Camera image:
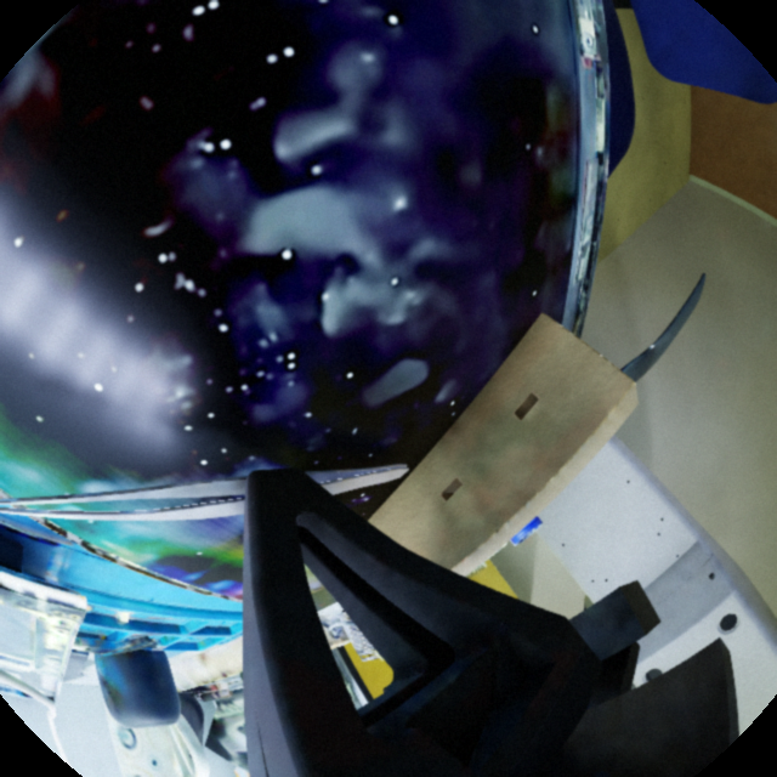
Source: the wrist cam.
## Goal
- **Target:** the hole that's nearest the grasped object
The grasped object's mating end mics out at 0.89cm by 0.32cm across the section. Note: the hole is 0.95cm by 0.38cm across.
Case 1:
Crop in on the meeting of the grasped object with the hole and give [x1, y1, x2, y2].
[280, 340, 480, 540]
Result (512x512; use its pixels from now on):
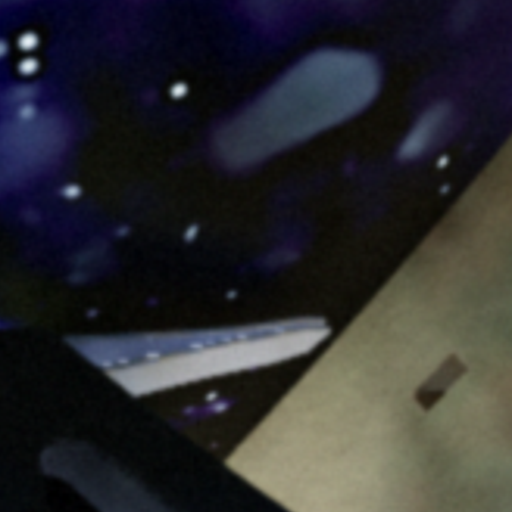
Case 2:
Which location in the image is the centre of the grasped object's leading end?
[315, 334]
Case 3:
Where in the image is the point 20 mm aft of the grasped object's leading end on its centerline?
[210, 354]
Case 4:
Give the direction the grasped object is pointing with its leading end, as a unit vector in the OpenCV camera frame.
[0.67, 0.06, 0.74]
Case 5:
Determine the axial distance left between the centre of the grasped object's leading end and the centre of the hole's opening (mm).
16.4
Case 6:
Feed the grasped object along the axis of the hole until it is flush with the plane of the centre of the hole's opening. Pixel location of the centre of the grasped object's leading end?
[385, 338]
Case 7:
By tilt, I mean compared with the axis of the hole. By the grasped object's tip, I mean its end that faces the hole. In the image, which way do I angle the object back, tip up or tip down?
Tip down
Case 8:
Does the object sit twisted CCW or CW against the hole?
It sits twisted 8° CW.
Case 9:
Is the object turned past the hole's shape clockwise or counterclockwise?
clockwise
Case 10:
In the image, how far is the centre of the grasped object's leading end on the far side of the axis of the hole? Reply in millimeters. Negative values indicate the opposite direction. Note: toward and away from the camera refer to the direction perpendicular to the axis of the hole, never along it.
9.8
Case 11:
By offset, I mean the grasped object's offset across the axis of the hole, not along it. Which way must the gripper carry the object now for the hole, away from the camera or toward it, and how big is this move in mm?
Toward the camera, 9.8 mm.
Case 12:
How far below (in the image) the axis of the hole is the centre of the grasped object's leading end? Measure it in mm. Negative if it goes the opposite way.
-6.6
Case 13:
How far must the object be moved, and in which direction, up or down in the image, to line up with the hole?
6.6 mm down
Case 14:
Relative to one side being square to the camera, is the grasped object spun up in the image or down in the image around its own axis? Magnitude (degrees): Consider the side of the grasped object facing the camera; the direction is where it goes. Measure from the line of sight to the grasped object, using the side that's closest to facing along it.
25° up
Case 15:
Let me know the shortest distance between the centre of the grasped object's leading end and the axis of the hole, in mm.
11.9
